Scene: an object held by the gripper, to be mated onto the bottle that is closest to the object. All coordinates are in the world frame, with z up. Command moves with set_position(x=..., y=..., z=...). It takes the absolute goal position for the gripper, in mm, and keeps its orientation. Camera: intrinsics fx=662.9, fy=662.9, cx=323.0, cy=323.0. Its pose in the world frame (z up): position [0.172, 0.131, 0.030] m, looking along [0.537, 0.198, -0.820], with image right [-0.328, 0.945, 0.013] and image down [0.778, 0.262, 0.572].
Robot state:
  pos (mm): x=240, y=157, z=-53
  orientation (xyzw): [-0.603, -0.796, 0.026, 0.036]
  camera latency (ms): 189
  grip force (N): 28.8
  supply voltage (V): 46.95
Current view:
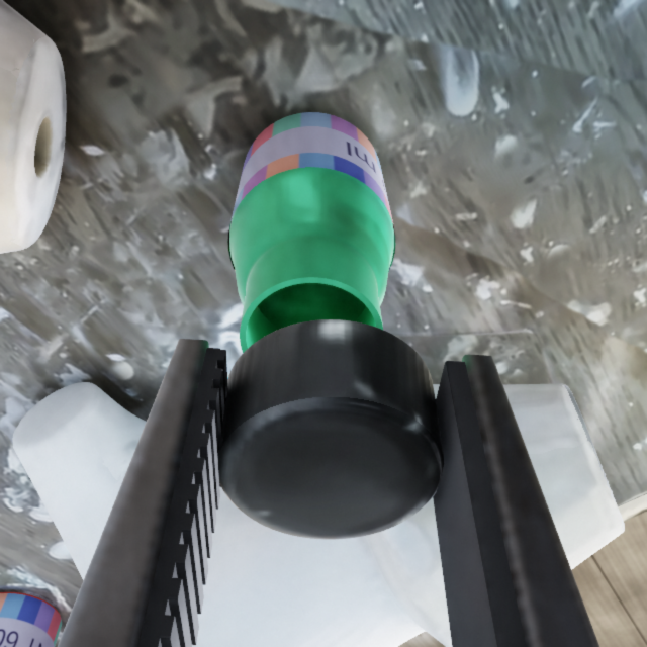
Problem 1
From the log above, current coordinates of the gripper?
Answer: x=240, y=157, z=-53
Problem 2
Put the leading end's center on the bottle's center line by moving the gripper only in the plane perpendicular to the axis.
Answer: set_position(x=241, y=154, z=-53)
